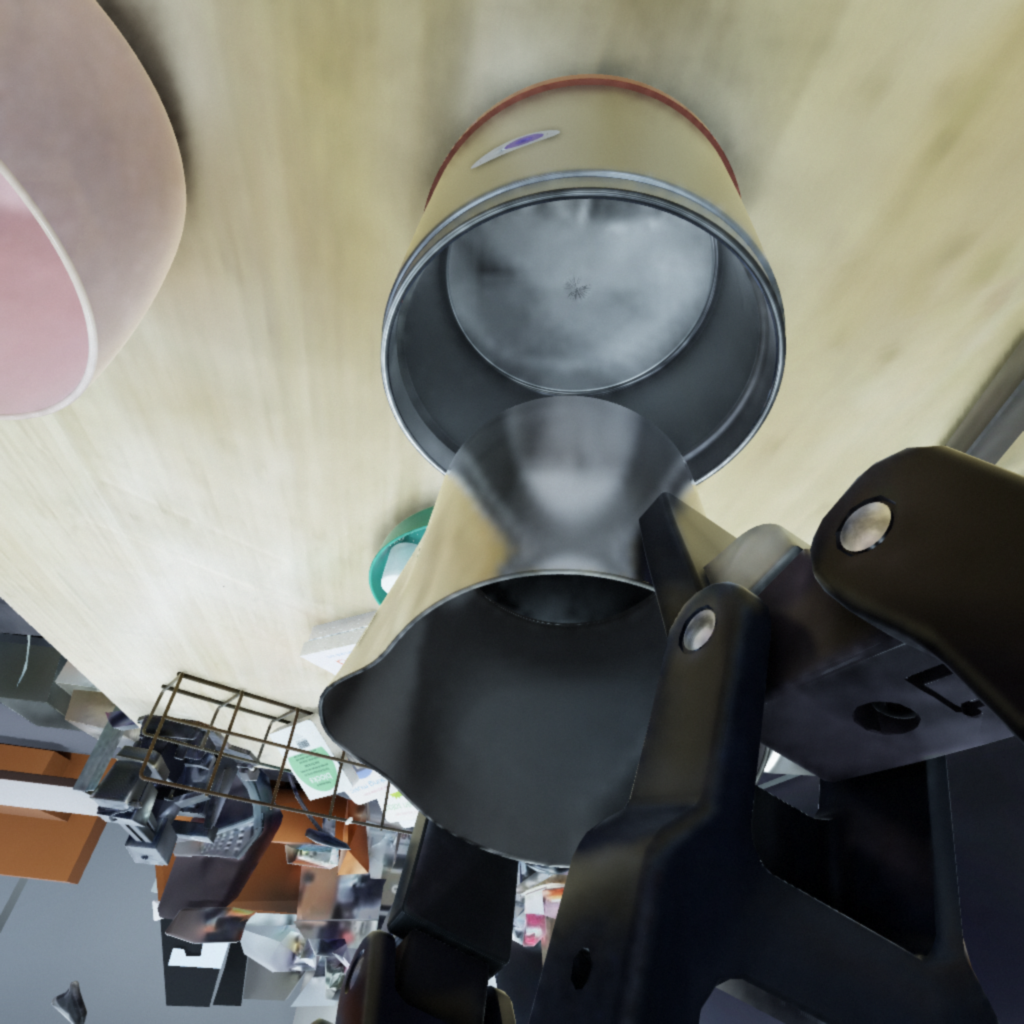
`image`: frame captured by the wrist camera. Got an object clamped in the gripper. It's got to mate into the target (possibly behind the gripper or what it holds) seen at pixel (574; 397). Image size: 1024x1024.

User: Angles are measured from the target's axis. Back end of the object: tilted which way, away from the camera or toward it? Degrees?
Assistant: Toward the camera, 26°

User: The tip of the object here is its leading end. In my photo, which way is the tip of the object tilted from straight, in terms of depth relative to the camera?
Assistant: Away from the camera

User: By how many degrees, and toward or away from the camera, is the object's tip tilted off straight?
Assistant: 26 degrees, away from the camera.

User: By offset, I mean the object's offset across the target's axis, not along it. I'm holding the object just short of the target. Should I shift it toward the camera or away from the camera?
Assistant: I should shift it toward the camera.

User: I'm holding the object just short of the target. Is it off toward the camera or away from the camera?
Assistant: It's off away from the camera.

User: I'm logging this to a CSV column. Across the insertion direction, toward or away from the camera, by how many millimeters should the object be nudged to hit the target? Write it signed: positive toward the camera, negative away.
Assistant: 31.1

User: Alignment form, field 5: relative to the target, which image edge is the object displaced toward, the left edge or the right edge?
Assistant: Left edge
